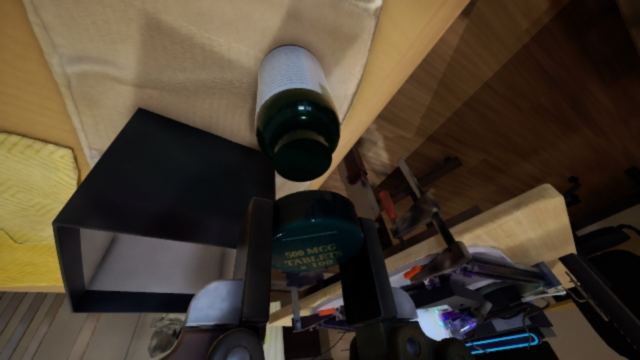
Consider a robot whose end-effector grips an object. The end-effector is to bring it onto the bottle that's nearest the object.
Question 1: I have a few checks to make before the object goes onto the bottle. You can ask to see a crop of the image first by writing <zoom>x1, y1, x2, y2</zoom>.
<zoom>230, 110, 410, 290</zoom>
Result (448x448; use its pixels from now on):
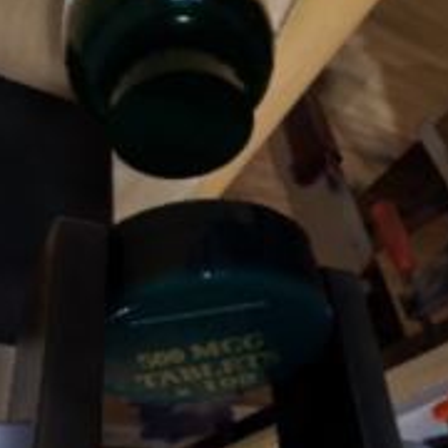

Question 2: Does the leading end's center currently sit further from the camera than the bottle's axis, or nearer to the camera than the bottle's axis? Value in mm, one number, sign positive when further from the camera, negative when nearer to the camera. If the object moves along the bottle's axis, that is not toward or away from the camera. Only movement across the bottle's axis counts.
+0.6
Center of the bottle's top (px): [182, 129]
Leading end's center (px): [195, 275]
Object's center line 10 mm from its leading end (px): [203, 329]
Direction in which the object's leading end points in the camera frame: [-0.14, -0.72, 0.68]
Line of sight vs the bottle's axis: 43°

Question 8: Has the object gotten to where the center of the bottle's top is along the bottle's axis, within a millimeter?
No
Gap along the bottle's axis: 35.0 mm
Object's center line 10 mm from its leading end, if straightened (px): [203, 329]
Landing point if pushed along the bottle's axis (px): [177, 132]
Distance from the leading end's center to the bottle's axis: 1.2 mm
